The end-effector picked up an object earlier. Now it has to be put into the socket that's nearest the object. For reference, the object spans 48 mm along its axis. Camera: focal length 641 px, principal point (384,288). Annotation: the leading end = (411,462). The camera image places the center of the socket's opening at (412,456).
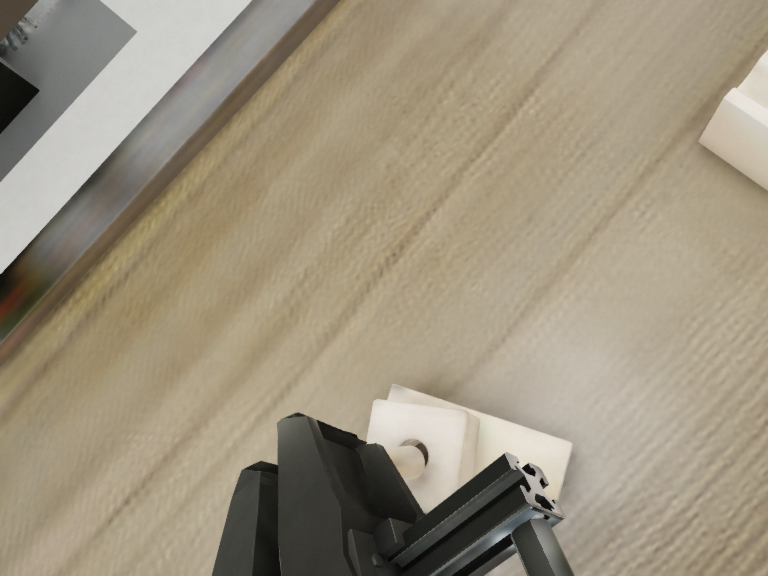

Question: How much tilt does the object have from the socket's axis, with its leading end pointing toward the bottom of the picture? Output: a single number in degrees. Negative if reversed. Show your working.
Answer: Leading end at (411,462)
10 mm back along its center line: (392,465)
If it were straight, that would be at (402,461)
The difference has a component of 3.5 px toward the bottom of the picture
At about 3.81 px/mm, that's 3.5 / 3.81 = 0.9 mm
Its tail end leans asin(0.9 / 10) = 5° that way, so its leading end points toward the top of the picture
Final answer: -5

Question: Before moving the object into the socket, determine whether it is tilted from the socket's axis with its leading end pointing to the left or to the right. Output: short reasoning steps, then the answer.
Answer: Leading end at (411,462)
10 mm back along its center line: (392,465)
If it were straight, that would be at (402,461)
The difference has a component of 10.7 px to the left
At about 3.56 px/mm, that's 10.7 / 3.56 = 3.0 mm
Its tail end leans asin(3.0 / 10) = 17° that way, so its leading end points to the right
Final answer: Right
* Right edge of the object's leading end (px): (425,462)
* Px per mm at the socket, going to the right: 3.3
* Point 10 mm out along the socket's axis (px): (403,455)
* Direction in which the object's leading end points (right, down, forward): [0.55, 0.14, 0.83]
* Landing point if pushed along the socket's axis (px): (414,462)
